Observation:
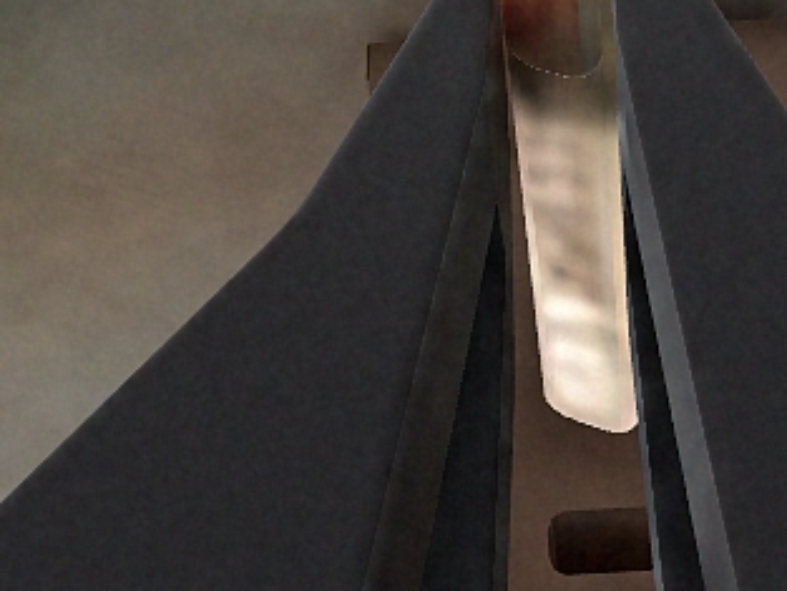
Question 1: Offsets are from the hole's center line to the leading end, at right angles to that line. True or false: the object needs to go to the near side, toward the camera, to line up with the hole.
True
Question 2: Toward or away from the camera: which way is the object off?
Away from the camera
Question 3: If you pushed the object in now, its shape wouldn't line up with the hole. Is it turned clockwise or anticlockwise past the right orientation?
It's turned clockwise past it.
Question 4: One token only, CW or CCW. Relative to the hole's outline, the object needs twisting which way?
CCW
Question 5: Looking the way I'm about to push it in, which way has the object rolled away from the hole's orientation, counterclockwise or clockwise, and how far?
Clockwise, 23°.
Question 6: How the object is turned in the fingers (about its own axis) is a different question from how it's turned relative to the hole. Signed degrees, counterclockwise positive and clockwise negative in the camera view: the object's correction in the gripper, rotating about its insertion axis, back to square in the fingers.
22°
